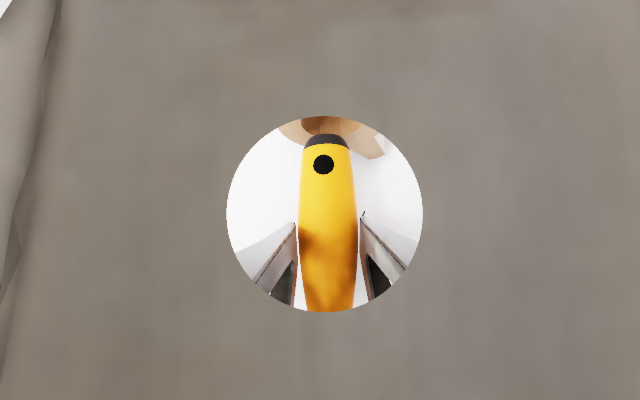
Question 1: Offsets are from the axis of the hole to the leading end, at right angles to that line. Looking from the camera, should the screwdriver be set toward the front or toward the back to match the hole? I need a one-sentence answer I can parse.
It should be set toward the front.
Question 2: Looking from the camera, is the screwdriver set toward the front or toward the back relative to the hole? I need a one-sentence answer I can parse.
It is set toward the back.
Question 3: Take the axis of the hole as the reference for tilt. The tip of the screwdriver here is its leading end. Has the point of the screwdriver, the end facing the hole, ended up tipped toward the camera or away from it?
Toward the camera
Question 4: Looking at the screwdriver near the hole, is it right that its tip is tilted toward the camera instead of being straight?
Yes
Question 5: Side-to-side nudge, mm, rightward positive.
3.1 mm
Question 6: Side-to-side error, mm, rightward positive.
-3.1 mm
